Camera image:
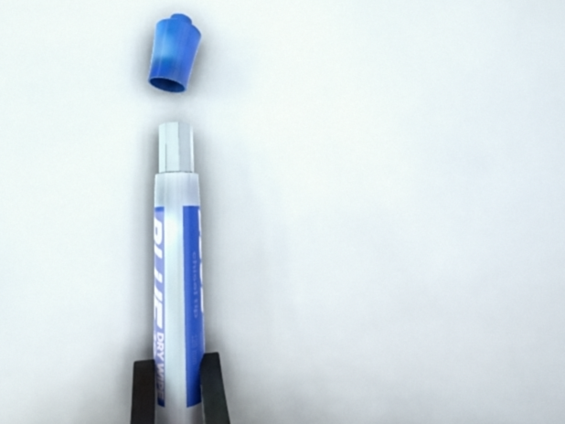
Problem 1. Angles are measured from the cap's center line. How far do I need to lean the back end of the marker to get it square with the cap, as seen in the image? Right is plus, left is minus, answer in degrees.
-12°

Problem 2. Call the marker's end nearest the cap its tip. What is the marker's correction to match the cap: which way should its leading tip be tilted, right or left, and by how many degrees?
Right, 12 degrees

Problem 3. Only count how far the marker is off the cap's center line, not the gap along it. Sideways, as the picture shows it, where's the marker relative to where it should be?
Too far right

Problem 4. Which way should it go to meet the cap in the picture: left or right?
Left

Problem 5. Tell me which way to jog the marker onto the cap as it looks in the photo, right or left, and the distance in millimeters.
Left, 7 millimeters

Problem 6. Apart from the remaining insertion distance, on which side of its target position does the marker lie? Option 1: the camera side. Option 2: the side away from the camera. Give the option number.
1

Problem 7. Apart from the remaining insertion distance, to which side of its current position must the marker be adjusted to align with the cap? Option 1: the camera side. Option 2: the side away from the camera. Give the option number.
2

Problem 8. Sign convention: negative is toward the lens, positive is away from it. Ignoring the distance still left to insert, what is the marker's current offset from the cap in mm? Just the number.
-3
